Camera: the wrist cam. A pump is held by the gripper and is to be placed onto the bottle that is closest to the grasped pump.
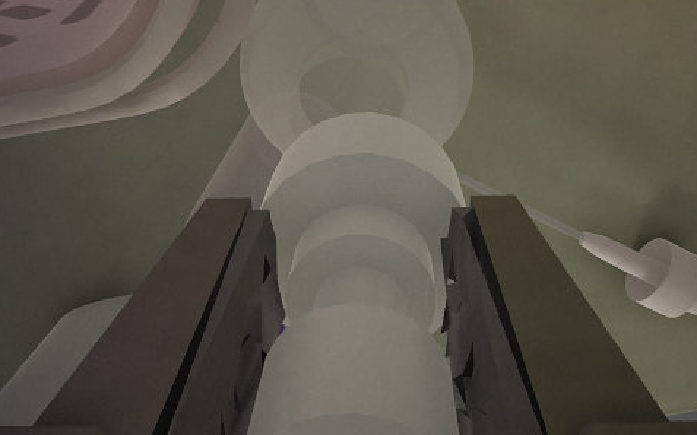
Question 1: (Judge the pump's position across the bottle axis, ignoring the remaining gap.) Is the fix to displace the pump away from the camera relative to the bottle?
No

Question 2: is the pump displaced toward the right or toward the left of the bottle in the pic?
toward the right

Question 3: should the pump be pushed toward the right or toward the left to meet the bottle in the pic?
toward the left
